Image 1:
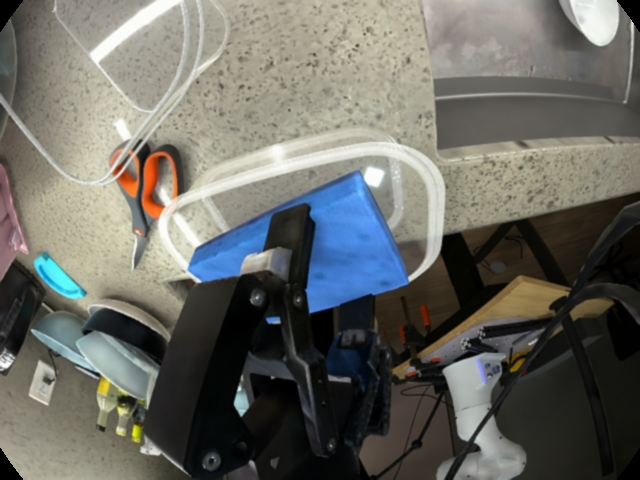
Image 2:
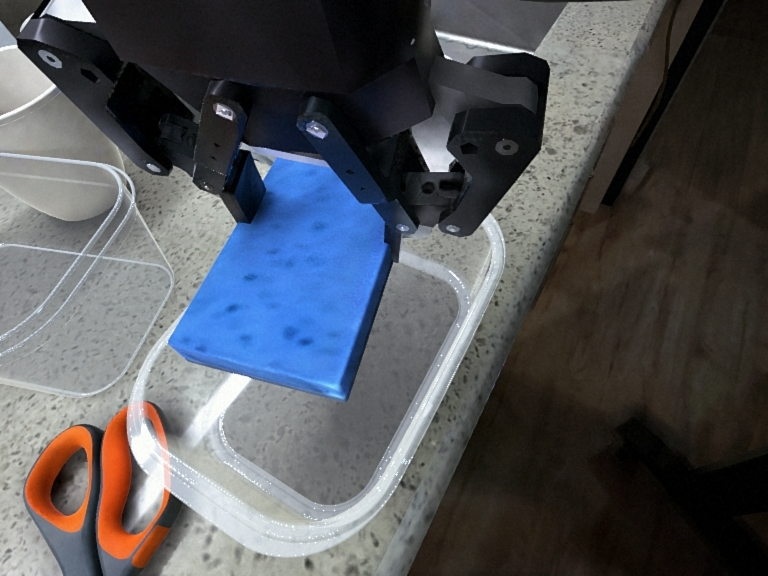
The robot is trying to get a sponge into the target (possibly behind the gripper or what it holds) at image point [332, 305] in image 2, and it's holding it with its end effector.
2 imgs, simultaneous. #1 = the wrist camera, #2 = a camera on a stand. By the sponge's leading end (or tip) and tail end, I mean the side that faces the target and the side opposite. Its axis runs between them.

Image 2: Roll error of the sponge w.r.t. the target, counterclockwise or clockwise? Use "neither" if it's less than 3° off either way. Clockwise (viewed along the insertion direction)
counterclockwise
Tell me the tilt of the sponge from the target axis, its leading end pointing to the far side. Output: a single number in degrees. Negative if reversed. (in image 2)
1
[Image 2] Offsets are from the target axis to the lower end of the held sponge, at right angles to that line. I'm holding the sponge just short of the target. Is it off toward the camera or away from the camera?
It's off away from the camera.
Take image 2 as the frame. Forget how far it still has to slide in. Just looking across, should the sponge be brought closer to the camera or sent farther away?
closer
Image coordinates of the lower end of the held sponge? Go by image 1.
(298, 253)
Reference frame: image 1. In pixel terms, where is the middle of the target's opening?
(297, 253)
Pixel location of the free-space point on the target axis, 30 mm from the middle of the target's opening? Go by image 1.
(295, 291)
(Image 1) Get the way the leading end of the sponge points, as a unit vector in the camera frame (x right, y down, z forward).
[0.00, -0.71, 0.70]
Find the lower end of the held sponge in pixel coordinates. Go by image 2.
(311, 274)
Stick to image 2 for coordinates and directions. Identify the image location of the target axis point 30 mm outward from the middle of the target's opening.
(320, 269)
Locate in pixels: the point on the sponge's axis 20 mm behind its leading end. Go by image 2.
(302, 248)
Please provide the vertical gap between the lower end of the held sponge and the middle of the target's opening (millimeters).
12 mm
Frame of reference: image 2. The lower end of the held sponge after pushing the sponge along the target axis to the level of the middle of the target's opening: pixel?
(316, 287)
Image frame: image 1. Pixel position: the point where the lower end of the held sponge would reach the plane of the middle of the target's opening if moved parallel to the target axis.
(299, 239)
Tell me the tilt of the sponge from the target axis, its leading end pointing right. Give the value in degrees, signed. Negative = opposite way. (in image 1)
0
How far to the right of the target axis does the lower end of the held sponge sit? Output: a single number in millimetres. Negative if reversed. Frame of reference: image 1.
0
